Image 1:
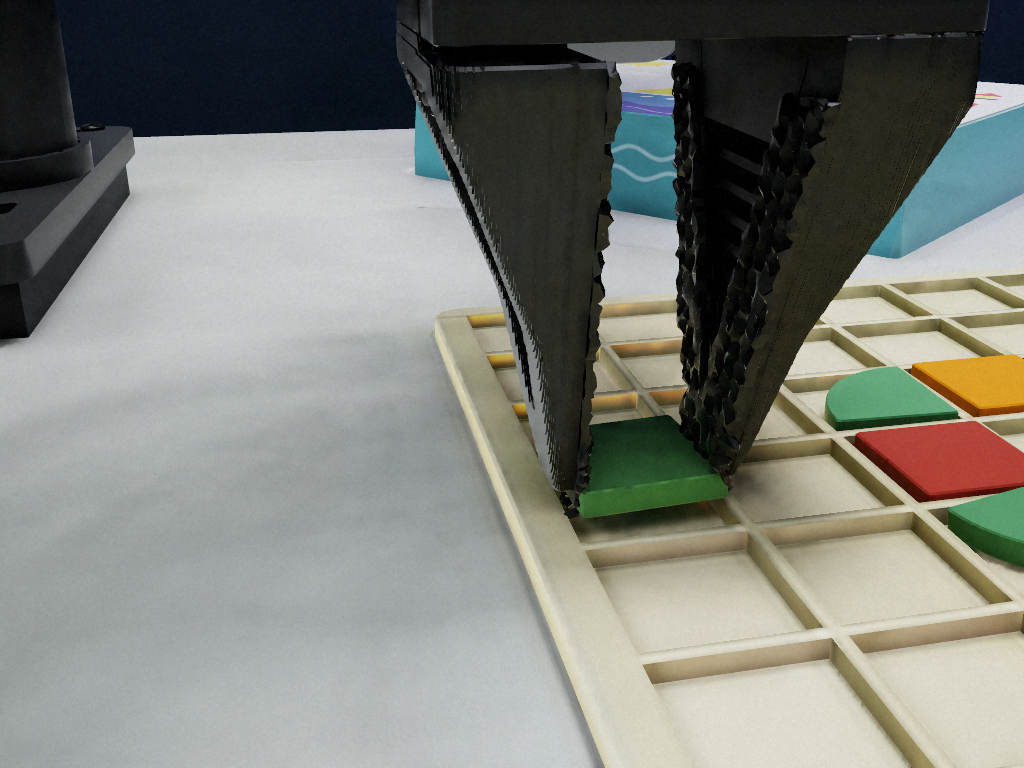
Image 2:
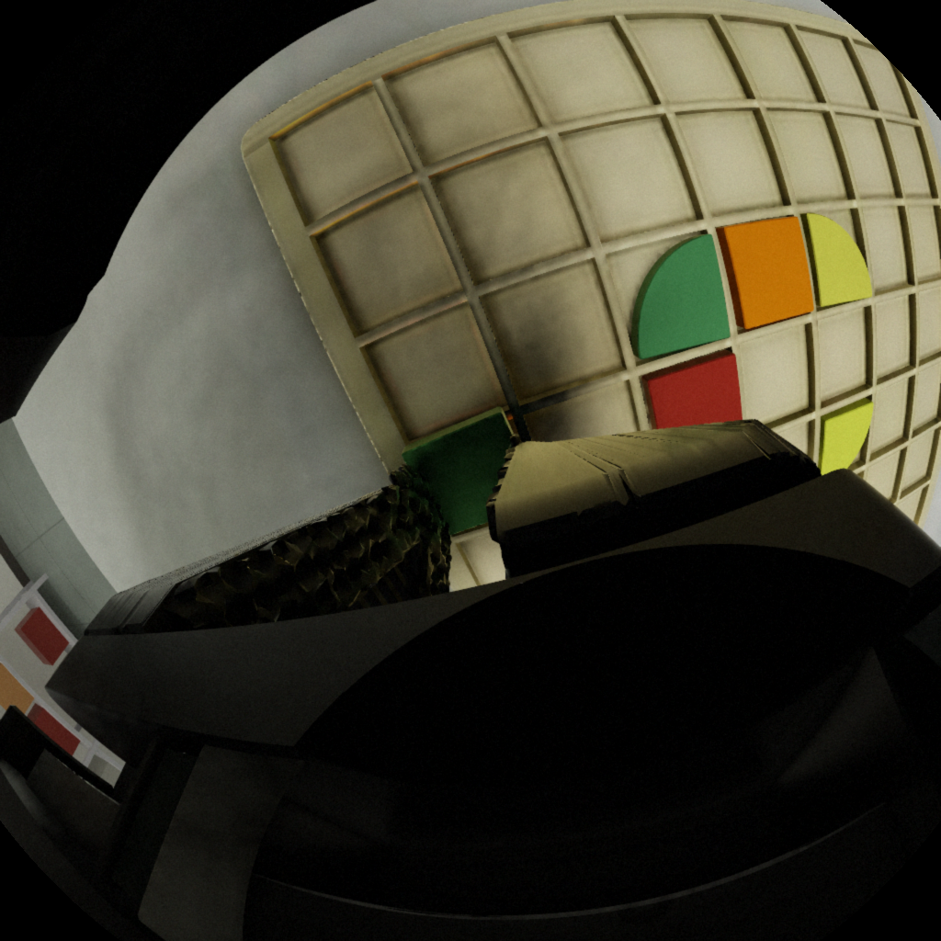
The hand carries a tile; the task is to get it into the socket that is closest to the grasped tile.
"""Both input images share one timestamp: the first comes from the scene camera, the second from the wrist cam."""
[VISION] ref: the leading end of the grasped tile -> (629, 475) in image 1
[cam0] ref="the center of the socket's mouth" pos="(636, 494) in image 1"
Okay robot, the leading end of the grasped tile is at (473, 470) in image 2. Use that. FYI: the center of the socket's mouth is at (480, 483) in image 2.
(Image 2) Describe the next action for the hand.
Turn the tile 4 deg clockwise, as seen from its tail end. Move the tile 2 mm right and 4 mm farther from the camera. Then slide it straight in.
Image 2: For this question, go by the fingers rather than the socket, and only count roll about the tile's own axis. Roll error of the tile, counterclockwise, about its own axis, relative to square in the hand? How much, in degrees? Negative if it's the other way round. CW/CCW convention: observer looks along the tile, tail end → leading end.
+5
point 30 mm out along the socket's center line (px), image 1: (643, 330)
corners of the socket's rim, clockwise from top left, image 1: (541, 467), (684, 452), (743, 524), (579, 543)
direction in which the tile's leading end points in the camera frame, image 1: [0.02, 0.93, 0.37]
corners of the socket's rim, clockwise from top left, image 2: (409, 454), (513, 418), (546, 509), (451, 537)
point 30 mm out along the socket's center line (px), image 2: (476, 558)
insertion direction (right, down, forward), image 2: [0.04, -0.47, 0.88]
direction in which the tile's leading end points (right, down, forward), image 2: [0.05, -0.46, 0.88]
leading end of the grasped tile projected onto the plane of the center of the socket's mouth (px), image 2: (473, 467)
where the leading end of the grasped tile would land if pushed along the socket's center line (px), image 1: (629, 482)
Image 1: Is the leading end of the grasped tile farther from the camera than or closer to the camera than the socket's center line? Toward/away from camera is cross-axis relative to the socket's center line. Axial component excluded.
farther
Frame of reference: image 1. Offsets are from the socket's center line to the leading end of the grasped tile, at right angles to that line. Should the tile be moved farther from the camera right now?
No
